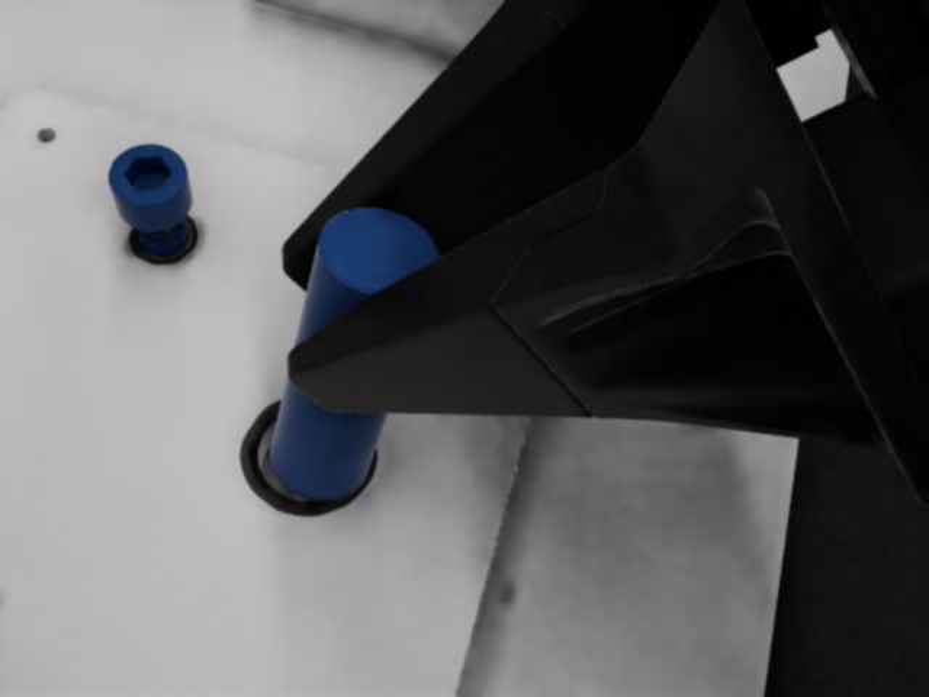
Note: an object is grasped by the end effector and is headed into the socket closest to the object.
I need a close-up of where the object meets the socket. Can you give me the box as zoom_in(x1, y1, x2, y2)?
zoom_in(70, 150, 520, 600)
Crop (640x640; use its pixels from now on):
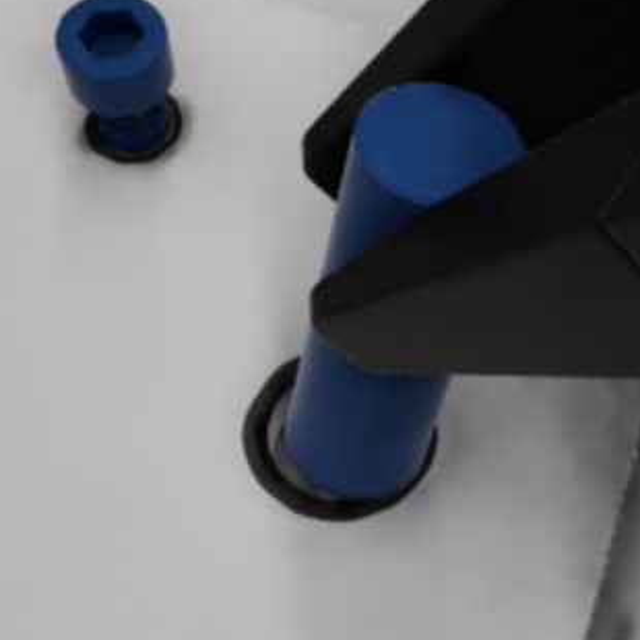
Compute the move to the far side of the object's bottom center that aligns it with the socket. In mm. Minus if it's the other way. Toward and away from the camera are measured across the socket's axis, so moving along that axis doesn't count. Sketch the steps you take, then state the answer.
Bottom at (354,442), socket at (342,430)
Gap along the axis ≈ 2.7 mm
Pushed straight in, it lands at (355,451)
Its miss has a component of 21.5 px to the near side
Scale that way ≈ 8.07 px/mm
Offset = 21.5 / 8.07 = 2.7 mm
Answer: 2.7
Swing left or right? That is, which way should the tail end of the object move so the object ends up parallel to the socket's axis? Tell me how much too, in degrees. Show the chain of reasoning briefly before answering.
Bottom at (354,442)
30 mm back along its center line: (403,275)
If it were straight, that would be at (347,320)
The difference has a component of 59.1 px right
At about 10.29 px/mm, that's 59.1 / 10.29 = 5.7 mm
Its tail end leans asin(5.7 / 30) = 11° that way, so its bottom points left
Answer: left, 11°
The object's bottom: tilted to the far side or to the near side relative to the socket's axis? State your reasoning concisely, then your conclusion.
Bottom at (354,442)
30 mm back along its center line: (403,275)
If it were straight, that would be at (347,320)
The difference has a component of 46.3 px to the far side
At about 9.04 px/mm, that's 46.3 / 9.04 = 5.1 mm
Its tail end leans asin(5.1 / 30) = 10° that way, so its bottom points to the near side
Answer: near side
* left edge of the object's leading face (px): (284,440)
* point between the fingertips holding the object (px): (336,268)
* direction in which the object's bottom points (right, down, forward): [-0.25, 0.62, 0.74]
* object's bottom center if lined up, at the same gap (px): (341,421)
